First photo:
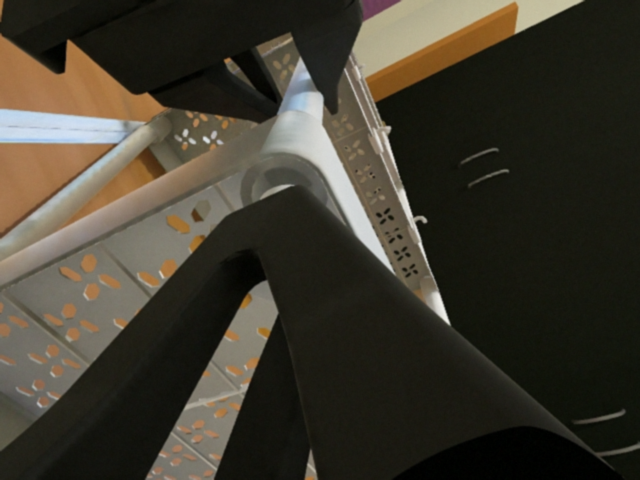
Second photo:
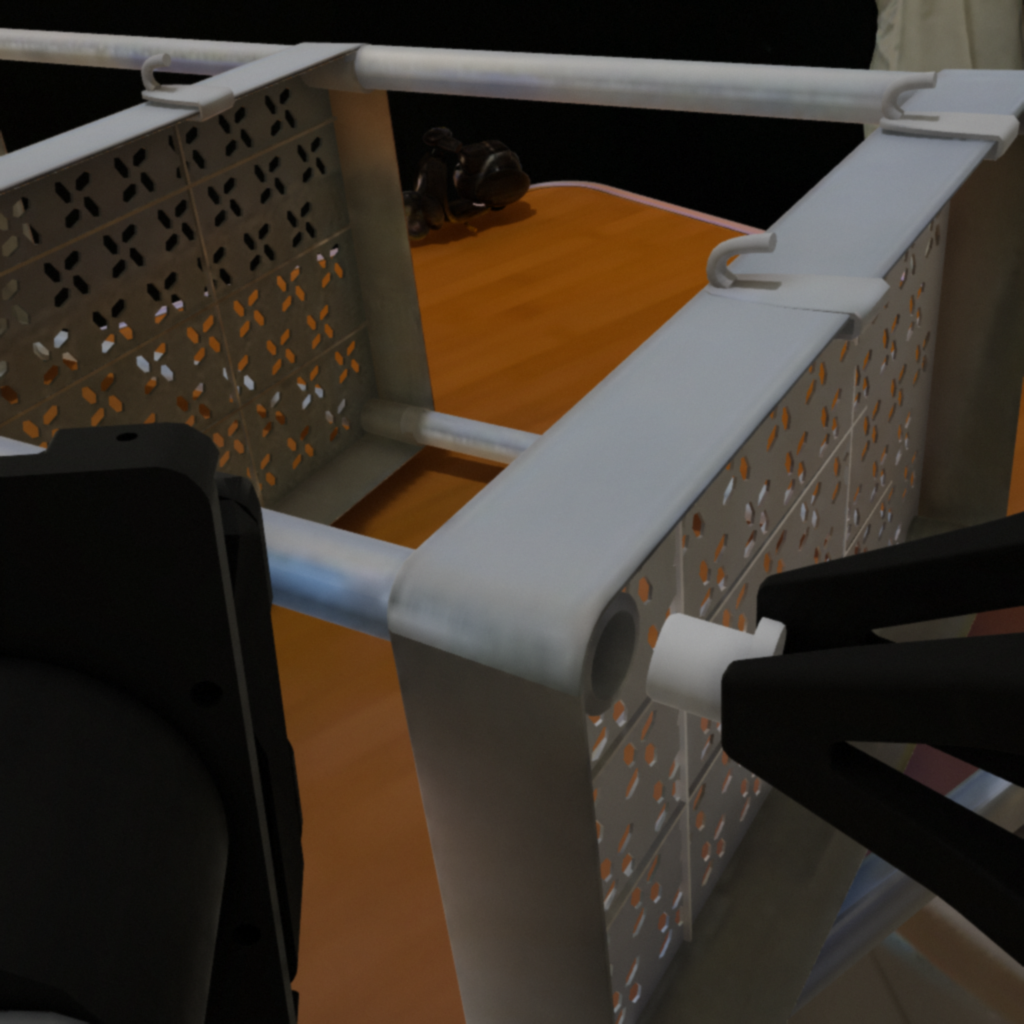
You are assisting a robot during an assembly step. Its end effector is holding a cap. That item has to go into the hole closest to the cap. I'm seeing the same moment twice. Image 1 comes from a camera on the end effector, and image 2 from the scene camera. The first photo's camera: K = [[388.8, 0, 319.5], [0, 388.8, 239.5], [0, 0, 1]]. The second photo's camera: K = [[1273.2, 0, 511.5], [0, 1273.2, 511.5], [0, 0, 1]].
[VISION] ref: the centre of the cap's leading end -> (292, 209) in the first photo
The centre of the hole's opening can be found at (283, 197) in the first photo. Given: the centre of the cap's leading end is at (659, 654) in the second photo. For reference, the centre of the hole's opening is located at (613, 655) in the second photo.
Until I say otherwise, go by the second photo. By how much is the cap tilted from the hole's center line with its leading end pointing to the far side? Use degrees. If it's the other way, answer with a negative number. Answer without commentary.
-11.9
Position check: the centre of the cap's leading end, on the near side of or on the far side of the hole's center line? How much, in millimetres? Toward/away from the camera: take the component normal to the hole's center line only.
2.1 mm to the near side
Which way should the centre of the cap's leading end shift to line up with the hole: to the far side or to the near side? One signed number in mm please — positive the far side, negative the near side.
2.1
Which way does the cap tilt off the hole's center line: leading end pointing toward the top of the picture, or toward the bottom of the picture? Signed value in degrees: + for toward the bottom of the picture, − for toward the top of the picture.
-0.5
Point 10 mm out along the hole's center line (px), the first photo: (277, 221)
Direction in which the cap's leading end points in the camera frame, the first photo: [0.10, -0.70, 0.70]
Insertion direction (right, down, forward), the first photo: [0.03, -0.55, 0.83]
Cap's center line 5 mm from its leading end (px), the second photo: (693, 665)
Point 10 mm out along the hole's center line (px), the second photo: (675, 674)
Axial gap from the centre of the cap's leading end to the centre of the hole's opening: 7.6 mm
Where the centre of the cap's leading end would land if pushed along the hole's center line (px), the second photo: (611, 640)
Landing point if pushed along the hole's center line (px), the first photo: (295, 191)
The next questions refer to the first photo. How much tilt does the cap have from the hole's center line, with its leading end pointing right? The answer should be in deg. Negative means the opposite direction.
1.2
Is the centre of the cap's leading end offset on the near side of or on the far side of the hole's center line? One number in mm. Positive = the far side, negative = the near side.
-2.0
